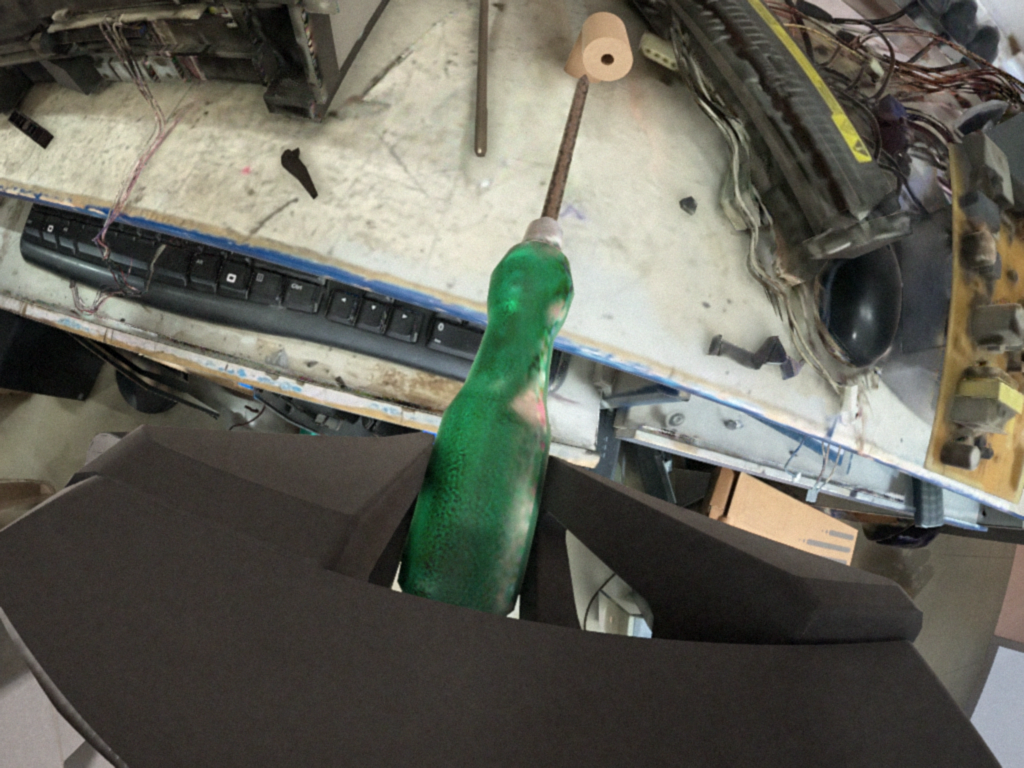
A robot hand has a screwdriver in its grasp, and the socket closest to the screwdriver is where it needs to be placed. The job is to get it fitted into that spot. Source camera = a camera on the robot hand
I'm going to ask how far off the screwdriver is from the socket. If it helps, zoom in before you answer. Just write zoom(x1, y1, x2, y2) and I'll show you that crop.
zoom(530, 30, 630, 130)
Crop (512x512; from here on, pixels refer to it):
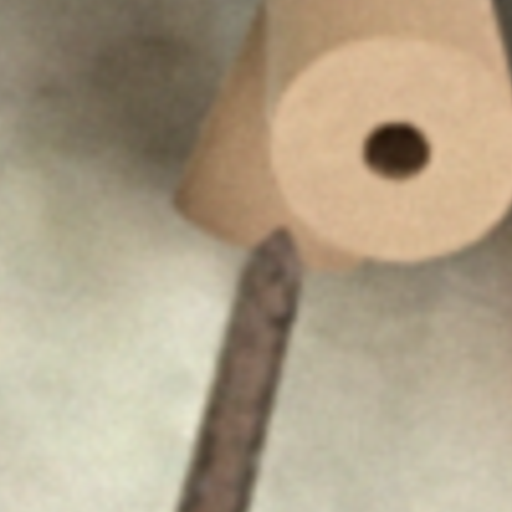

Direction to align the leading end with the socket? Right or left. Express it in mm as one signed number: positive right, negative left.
9.7

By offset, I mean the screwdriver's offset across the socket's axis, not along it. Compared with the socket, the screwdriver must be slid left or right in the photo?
Right

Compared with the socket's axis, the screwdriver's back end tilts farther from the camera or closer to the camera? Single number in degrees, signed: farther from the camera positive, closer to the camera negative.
4

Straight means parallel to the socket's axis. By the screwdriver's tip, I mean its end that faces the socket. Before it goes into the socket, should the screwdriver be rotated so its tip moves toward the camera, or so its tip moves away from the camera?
It should be rotated so its tip moves away from the camera.

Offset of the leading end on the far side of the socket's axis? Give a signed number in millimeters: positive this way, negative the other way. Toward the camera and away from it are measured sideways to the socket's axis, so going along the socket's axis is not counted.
0.0

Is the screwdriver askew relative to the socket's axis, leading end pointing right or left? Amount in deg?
6° right

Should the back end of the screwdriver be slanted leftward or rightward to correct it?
It should be slanted rightward.

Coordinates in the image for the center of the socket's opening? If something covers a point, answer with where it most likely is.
(396, 151)

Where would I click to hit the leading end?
(281, 235)

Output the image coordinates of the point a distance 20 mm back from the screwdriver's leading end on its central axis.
(252, 353)

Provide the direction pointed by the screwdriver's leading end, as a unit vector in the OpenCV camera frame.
[0.21, -0.89, 0.41]

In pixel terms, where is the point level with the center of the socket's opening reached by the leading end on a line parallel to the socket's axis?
(281, 153)

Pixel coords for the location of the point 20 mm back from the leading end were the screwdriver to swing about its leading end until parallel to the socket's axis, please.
(281, 335)
